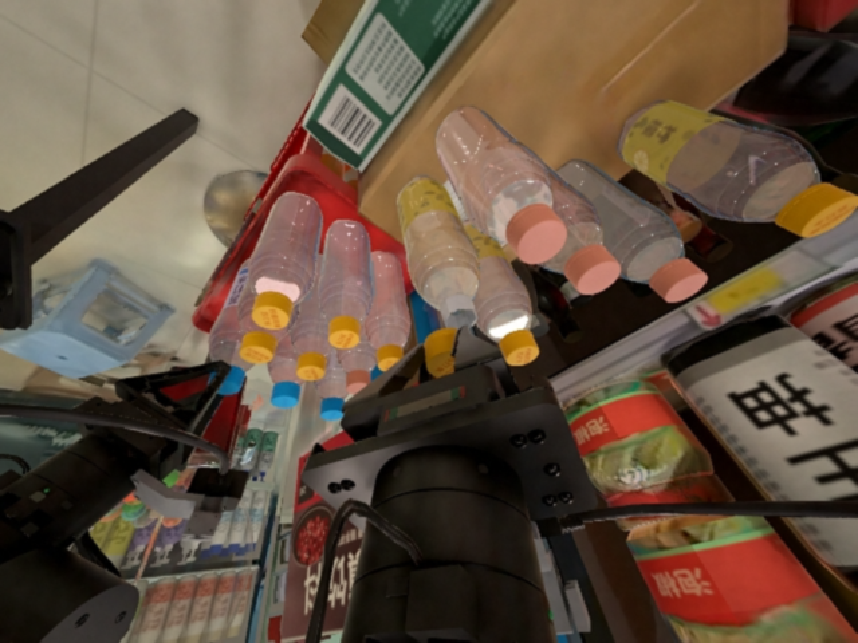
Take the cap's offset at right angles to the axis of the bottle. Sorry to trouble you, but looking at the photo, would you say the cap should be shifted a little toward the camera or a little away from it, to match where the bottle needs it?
away

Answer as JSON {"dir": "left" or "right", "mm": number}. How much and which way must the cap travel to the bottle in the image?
{"dir": "right", "mm": 13.9}

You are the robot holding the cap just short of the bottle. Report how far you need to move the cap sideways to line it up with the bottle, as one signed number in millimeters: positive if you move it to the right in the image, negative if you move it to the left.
+13.9 mm

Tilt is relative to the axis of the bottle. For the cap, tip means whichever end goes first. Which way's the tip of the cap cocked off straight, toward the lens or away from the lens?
Away

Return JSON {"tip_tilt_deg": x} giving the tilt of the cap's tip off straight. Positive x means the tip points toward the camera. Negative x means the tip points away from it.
{"tip_tilt_deg": -4.1}

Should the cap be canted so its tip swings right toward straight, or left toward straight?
Left
